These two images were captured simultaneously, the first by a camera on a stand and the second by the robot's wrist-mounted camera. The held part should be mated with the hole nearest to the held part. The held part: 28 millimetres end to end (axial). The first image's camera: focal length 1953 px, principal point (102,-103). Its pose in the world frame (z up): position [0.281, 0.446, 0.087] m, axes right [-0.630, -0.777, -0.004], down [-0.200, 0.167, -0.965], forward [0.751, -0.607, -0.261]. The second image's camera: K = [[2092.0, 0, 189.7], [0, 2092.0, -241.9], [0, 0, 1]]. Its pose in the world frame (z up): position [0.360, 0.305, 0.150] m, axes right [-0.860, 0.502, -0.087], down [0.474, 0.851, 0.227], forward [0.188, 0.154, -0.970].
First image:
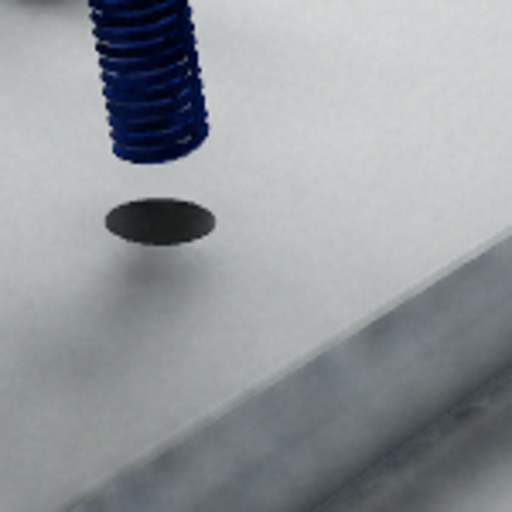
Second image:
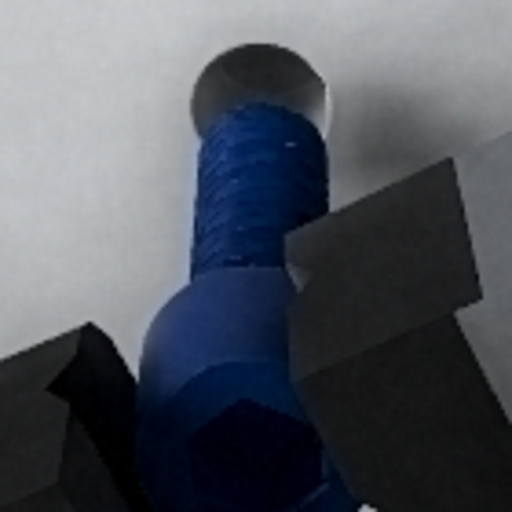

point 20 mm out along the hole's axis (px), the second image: (241,246)
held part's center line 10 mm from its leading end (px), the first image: (143,30)
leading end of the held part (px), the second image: (263,153)
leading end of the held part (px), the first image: (161,143)
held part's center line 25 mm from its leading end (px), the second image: (256,418)

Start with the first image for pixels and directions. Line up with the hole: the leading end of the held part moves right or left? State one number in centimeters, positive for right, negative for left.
0.0

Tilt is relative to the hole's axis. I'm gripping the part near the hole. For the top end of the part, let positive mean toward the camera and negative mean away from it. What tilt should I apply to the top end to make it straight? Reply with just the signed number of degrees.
-4
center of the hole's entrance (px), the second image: (260,109)
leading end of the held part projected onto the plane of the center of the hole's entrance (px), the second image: (269,110)
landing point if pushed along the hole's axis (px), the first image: (161,222)
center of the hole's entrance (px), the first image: (160,220)
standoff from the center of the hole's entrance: 0.7 cm

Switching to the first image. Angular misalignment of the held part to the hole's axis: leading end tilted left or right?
right

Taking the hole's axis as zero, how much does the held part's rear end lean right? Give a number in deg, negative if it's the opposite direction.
-8

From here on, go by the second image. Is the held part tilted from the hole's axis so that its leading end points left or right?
left

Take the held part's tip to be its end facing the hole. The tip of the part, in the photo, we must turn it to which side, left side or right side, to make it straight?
right
